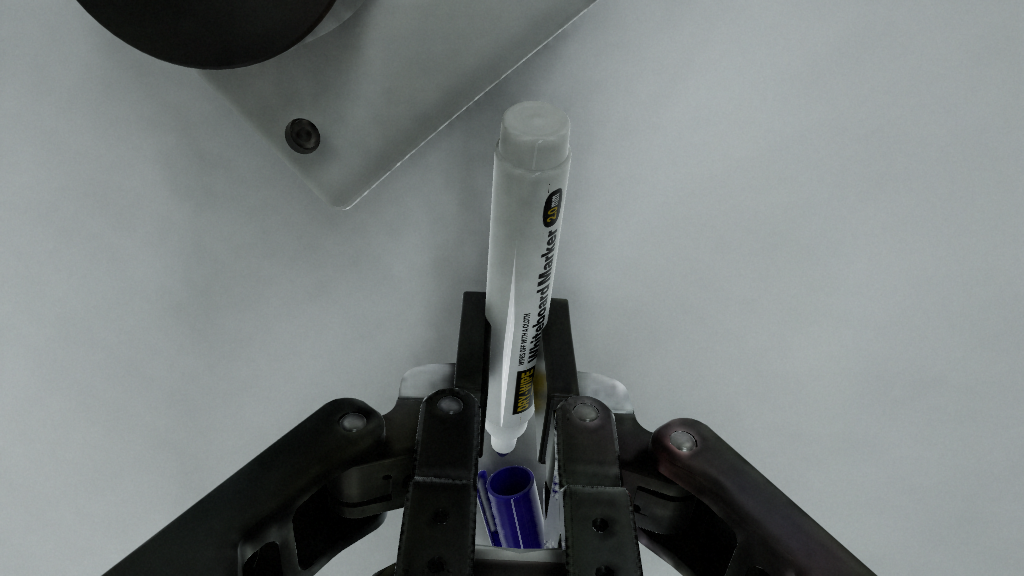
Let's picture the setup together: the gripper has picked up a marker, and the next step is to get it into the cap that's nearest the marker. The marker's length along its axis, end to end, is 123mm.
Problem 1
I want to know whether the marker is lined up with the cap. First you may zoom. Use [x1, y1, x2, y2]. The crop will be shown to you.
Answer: [430, 330, 630, 530]
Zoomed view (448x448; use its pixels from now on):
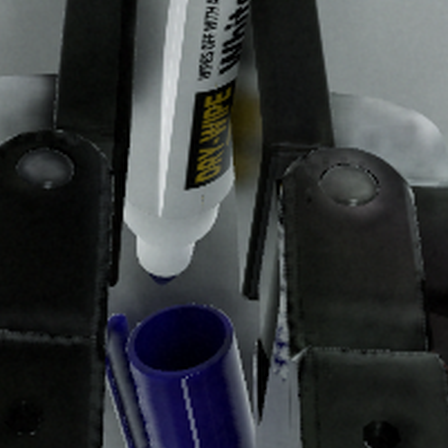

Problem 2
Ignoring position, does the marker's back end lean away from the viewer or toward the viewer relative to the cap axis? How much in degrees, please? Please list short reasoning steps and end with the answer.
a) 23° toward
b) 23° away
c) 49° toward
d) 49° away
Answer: If it were straight, the marker would be seen about 52° from end-on
It's seen about 29° from end-on
Its back end leans 52 - 29 = 23° toward the viewer, so its leading end points away from the viewer
Final answer: a

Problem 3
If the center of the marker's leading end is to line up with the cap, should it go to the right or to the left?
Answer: Right

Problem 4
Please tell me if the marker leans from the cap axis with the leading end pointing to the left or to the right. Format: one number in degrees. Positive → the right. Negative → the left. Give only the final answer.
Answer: -9

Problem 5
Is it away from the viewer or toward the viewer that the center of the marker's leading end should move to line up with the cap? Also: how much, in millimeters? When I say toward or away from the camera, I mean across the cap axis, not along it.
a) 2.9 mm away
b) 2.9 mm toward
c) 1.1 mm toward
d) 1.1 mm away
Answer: a

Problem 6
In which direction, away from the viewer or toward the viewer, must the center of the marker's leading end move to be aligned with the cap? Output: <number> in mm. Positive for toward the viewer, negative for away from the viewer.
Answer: -2.9
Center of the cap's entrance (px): (179, 338)
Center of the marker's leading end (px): (161, 280)
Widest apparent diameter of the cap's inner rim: 94 px
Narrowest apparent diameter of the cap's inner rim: 62 px
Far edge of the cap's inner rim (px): (172, 309)
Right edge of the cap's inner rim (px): (225, 327)
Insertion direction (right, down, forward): [0.18, 0.88, 0.43]
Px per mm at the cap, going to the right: 7.1
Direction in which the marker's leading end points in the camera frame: [-0.06, 0.67, 0.74]
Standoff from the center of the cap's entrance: 12.9 mm
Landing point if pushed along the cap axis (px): (178, 353)
